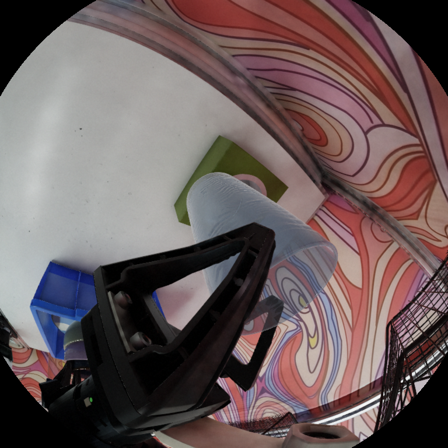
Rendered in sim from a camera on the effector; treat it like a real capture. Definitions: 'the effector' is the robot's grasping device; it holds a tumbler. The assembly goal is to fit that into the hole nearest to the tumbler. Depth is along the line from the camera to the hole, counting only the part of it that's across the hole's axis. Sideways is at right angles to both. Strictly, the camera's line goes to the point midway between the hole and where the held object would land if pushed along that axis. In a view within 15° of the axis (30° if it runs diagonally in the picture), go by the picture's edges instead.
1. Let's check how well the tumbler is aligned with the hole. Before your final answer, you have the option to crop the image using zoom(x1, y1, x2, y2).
zoom(80, 100, 320, 340)
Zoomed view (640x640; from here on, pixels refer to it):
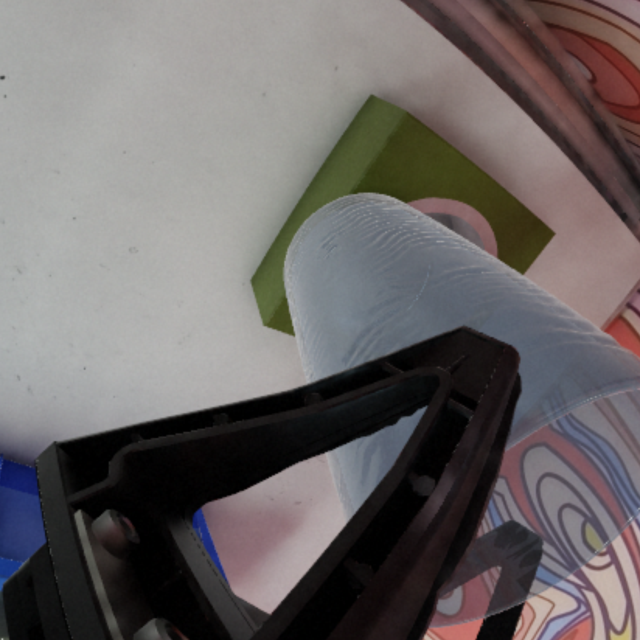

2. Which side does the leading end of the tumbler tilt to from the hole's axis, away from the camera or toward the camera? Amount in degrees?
6.7 deg away

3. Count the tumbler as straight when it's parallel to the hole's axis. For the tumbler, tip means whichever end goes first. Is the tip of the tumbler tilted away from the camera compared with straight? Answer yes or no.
yes

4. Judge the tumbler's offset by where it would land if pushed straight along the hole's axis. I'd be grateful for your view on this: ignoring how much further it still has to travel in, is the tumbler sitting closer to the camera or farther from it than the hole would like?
closer

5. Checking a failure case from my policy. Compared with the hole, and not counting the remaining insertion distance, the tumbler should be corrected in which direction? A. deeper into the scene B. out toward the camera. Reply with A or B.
A

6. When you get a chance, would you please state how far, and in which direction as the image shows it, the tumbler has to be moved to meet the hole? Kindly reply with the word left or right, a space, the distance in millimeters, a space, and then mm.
right 18 mm
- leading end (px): (360,267)
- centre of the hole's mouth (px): (420,282)
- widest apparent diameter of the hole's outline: 152 px
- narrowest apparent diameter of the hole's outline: 113 px
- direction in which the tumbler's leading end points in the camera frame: [-0.33, -0.51, 0.80]
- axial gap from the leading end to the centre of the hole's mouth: 5 mm
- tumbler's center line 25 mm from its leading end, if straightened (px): (381,298)
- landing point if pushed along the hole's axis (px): (357,262)
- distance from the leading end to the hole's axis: 37 mm
